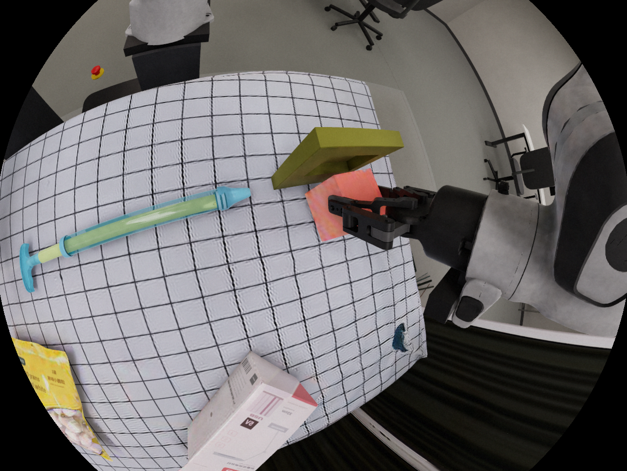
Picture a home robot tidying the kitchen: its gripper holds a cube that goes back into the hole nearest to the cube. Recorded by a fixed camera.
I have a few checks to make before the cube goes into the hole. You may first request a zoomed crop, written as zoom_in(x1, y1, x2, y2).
zoom_in(260, 110, 400, 250)
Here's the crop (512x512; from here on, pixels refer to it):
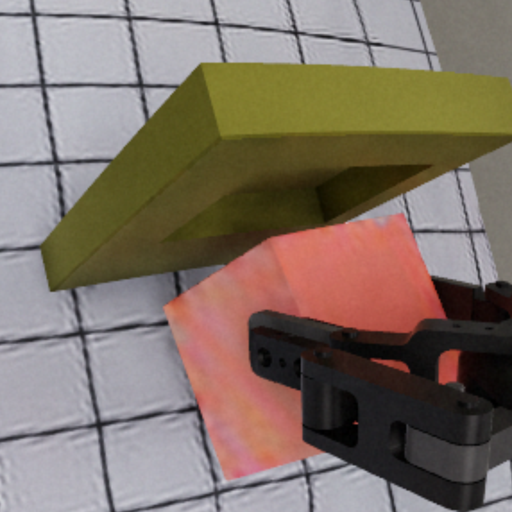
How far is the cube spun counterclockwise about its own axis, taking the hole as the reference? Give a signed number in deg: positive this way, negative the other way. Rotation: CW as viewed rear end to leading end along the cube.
-8
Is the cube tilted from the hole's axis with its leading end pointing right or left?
Left
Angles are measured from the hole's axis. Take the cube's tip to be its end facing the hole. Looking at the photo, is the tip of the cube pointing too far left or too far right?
It's pointing too far left.
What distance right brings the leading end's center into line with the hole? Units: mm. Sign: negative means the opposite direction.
9
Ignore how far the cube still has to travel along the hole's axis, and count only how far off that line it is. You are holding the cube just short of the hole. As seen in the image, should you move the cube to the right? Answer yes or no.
Yes
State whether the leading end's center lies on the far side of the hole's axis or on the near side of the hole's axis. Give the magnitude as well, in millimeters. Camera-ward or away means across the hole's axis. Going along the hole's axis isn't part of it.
Unclear from this view: somewhere between 25 mm to the far side and 37 mm to the far side. A closer look or another angle would help.
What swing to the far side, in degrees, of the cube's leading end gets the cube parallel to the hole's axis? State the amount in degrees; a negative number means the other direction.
-1
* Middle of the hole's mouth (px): (295, 202)
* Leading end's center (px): (284, 257)
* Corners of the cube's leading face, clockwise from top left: (161, 306), (266, 235), (408, 211), (296, 273)
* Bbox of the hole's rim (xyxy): [158, 163, 441, 243]
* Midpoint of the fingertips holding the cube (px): (333, 317)
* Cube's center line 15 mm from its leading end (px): (298, 294)
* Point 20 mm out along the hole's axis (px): (310, 257)
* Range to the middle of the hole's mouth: 27.9 cm
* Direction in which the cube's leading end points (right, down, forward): [-0.35, -0.94, -0.02]
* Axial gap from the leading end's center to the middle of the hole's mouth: 13 mm
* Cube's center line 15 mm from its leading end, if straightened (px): (294, 295)
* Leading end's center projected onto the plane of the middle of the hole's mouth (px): (275, 223)
